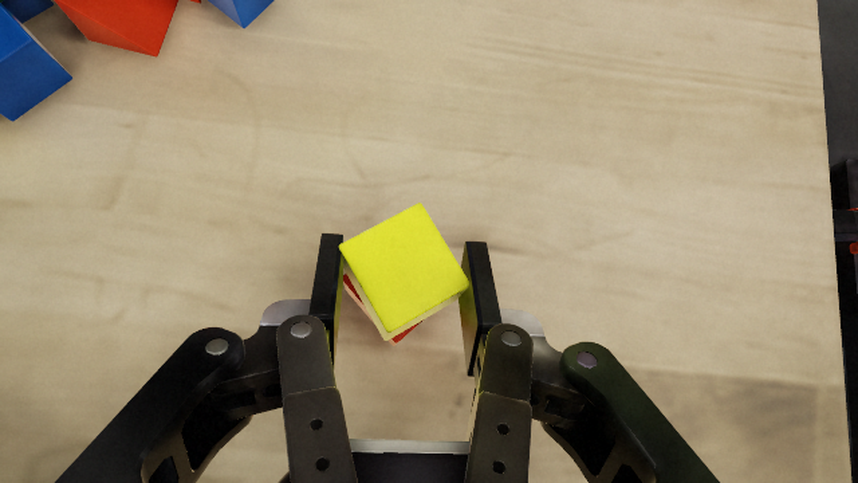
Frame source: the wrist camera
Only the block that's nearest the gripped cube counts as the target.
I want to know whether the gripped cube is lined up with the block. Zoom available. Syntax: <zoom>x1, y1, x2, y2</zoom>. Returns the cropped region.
<zoom>350, 170, 550, 370</zoom>
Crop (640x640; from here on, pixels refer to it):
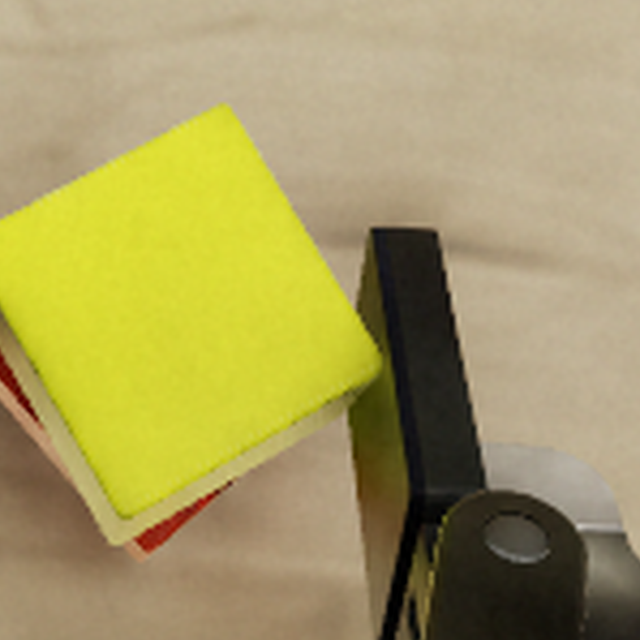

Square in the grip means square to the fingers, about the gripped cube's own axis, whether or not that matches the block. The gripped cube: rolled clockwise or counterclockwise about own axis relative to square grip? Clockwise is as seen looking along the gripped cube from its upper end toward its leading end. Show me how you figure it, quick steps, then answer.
Across its leading end, its midline runs from (91, 243) to (229, 481)
Square in the fingers, that would run from (165, 226) to (153, 500)
So it's rolled about 32° counterclockwise
=> counterclockwise

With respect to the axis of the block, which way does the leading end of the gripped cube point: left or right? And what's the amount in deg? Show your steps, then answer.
Leading end at (159, 361)
20 mm back along its center line: (170, 323)
If it were straight, that would be at (169, 331)
The difference has a component of 1.2 px right
At about 10.29 px/mm, that's 1.2 / 10.29 = 0.1 mm
Its upper end leans asin(0.1 / 20) = 0° that way
=> 0°

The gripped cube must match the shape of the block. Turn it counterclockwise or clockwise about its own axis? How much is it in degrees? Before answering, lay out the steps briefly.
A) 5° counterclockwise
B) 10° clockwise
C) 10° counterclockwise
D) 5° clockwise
Across its leading end, its midline runs from (91, 243) to (229, 481)
Matched to the block, that would run from (70, 257) to (250, 467)
So it's rolled about 10° clockwise
=> C

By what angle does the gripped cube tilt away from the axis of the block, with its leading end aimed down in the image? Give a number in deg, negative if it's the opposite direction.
2

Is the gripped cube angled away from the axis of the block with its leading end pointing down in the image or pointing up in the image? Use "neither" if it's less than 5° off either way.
neither

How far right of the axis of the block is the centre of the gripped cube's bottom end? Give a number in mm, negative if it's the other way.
-0.4
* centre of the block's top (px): (162, 360)
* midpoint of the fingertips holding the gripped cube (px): (169, 285)
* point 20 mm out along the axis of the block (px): (172, 331)

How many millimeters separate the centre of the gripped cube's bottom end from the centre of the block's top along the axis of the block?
Unclear when looking along the axis: roughly 0 to 14 mm. A look from the side would settle it.
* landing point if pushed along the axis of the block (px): (159, 362)
